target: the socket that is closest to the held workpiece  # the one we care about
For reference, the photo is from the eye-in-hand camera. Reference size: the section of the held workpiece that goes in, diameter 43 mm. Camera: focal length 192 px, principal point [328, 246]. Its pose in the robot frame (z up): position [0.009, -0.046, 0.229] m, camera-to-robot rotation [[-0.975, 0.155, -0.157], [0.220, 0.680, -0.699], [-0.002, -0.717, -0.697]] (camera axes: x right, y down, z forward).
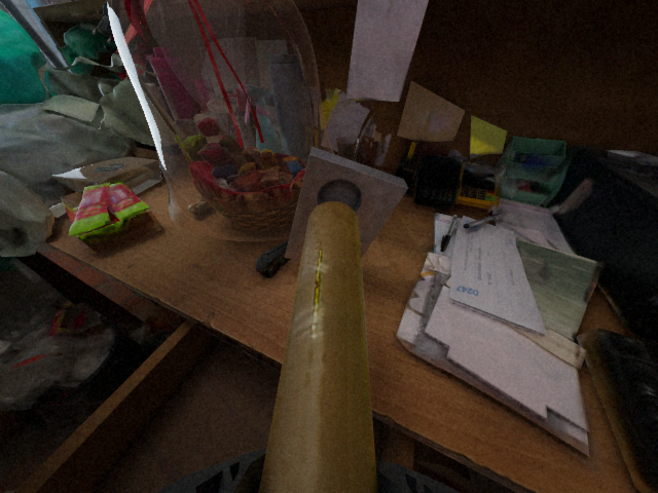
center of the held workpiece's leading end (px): [333, 220]
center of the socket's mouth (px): [339, 200]
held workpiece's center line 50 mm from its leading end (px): [330, 268]
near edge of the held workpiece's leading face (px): [333, 201]
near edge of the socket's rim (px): [339, 178]
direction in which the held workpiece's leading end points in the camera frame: [0.05, -0.76, 0.64]
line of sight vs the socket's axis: 31 degrees
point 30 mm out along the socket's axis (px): [339, 217]
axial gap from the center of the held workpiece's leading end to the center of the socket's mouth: 43 mm
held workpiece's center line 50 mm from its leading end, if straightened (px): [332, 264]
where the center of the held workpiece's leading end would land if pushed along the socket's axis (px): [334, 195]
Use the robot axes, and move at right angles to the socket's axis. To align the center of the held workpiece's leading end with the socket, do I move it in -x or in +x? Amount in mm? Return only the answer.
-x, 5 mm
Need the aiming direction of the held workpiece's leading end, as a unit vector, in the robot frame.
[-0.27, -0.96, 0.10]
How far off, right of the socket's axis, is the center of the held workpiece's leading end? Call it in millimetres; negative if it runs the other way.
-5
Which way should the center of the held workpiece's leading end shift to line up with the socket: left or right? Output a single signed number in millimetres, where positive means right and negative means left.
+5
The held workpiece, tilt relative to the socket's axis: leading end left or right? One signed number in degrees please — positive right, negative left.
+1
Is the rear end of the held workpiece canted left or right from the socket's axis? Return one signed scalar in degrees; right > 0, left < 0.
-1
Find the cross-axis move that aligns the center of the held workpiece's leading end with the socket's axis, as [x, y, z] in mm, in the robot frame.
[-5.2, 1.4, -5.7]
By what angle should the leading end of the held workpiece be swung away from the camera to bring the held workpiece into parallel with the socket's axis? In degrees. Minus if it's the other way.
+6
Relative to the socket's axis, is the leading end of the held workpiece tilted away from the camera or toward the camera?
toward
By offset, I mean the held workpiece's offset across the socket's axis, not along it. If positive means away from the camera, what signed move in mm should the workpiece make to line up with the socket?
+6 mm
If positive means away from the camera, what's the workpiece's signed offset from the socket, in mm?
-6 mm
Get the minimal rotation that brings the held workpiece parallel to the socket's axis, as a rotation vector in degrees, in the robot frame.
[5, -1, 1]
